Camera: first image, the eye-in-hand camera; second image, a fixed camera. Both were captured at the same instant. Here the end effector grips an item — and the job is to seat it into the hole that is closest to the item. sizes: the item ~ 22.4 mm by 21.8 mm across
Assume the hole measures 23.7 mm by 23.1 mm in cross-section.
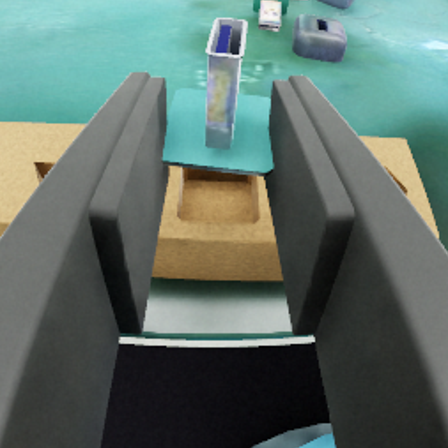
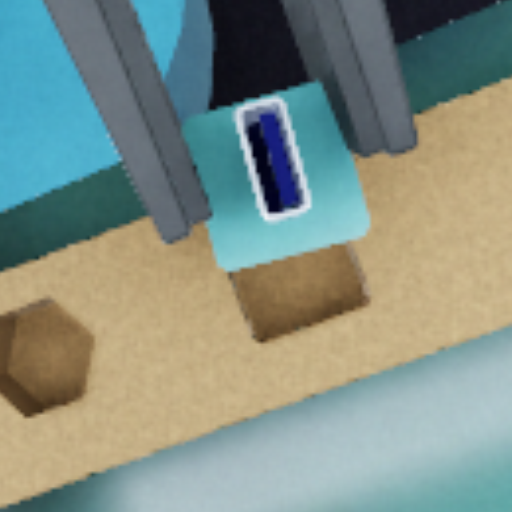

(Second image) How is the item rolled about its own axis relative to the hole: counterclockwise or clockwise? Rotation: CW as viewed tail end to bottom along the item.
clockwise

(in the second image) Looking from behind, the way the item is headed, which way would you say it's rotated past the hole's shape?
Clockwise.

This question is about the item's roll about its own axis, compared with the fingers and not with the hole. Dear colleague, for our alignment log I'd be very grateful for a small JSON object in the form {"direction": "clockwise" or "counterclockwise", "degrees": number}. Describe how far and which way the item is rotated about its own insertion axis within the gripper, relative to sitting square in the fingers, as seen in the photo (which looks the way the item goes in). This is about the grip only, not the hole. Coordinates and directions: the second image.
{"direction": "clockwise", "degrees": 6}

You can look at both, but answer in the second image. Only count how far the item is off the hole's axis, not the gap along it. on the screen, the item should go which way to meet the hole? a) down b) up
a

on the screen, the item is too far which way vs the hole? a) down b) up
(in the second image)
b

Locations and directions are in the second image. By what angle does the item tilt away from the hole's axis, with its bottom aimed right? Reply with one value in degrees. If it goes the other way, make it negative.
-1

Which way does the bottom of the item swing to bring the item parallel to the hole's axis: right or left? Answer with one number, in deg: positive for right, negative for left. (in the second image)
1

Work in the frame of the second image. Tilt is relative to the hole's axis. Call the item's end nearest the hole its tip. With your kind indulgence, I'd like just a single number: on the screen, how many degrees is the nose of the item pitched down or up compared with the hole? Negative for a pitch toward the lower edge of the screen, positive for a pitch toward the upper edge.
+4°

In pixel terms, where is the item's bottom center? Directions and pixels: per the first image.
(219, 134)

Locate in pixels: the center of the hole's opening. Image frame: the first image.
(218, 187)

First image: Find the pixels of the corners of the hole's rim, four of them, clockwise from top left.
(182, 154), (256, 157), (260, 223), (176, 220)

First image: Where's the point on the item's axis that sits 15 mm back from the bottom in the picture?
(223, 73)

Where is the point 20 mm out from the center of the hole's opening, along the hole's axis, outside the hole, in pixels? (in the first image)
(222, 142)

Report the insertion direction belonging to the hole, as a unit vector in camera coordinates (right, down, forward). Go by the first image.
[-0.05, 0.66, 0.75]

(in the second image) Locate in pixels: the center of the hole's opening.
(291, 263)

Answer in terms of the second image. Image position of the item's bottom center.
(275, 177)

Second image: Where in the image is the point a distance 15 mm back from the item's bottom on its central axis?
(275, 166)

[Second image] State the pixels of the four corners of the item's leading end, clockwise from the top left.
(181, 122), (329, 81), (371, 234), (221, 273)

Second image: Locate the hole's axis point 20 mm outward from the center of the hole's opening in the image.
(291, 255)

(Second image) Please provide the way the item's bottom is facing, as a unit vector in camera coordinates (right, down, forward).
[0.09, 0.02, 1.00]

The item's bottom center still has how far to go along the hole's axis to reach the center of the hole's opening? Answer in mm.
34.1 mm

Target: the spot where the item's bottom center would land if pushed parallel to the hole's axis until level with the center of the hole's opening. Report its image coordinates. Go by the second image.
(279, 207)

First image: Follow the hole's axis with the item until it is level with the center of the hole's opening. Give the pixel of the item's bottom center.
(212, 217)
